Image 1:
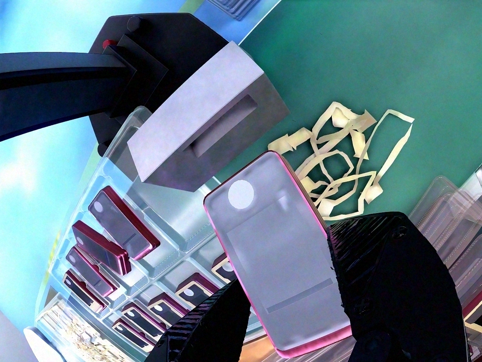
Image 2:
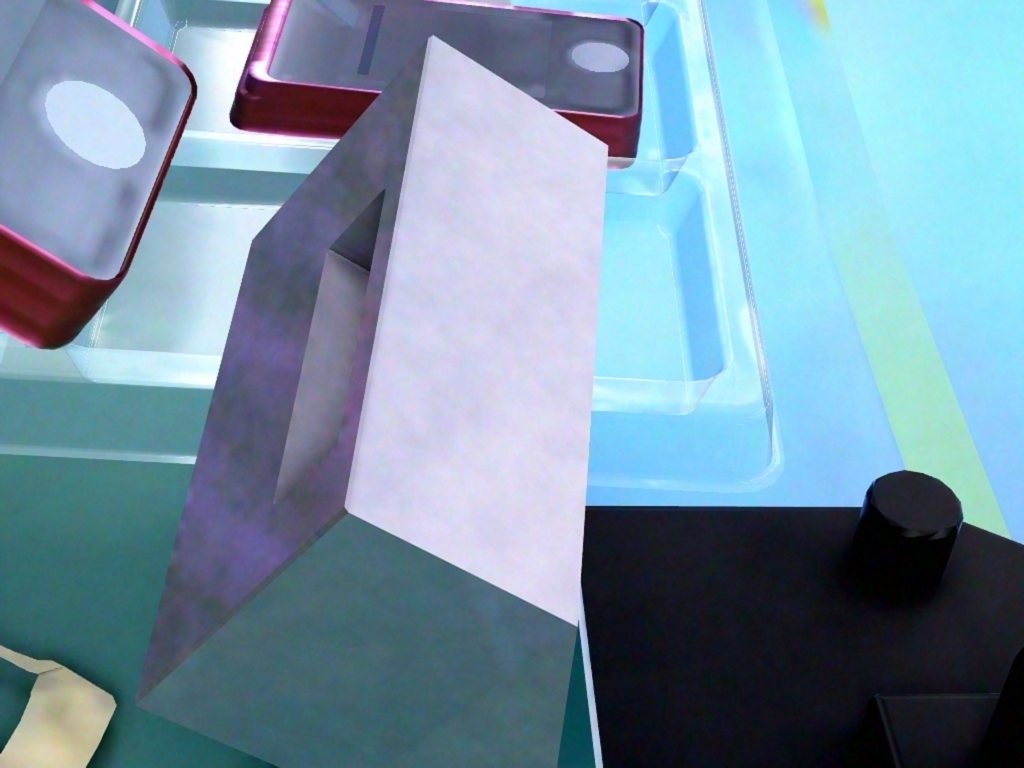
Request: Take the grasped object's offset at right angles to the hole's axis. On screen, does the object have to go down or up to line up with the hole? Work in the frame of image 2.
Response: Down
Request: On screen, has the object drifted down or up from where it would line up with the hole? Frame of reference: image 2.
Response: Up
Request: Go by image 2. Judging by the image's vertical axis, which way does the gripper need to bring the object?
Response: Down
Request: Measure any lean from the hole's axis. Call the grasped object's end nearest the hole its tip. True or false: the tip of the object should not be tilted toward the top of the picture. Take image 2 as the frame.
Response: False
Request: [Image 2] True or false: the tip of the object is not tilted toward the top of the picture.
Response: True
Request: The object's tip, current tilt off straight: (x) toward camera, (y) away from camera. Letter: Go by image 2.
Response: x
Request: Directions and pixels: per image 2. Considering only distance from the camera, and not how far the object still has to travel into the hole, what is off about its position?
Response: It is too far from the camera
